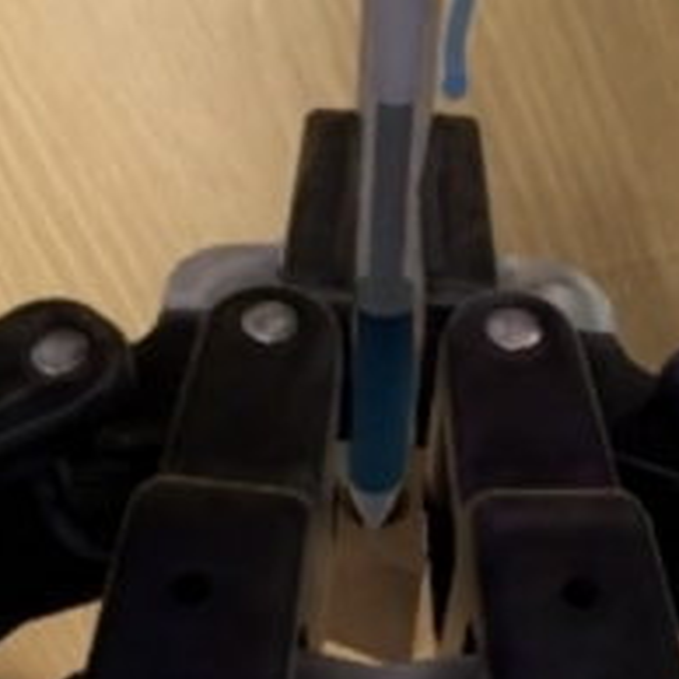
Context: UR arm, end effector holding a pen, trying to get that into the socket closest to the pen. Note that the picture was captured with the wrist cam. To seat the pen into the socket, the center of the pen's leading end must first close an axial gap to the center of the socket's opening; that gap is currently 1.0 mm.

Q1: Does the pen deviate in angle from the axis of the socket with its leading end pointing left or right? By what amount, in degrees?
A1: right, 0.3°

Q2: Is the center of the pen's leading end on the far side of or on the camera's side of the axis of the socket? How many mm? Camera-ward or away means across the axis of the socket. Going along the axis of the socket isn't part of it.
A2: camera's side, 6.8 mm

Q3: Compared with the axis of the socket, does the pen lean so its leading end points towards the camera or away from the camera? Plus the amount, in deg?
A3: away, 0.1°

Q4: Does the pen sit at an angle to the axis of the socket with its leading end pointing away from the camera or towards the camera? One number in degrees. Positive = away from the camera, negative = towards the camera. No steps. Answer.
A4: 0.1

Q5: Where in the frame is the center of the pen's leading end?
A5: (372,525)

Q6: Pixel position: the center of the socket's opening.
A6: (375,499)

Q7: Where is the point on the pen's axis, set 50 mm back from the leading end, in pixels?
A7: (384,308)

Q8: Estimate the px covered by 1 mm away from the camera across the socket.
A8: 4.3

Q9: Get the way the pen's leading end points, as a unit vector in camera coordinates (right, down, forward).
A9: [-0.08, 0.83, 0.55]
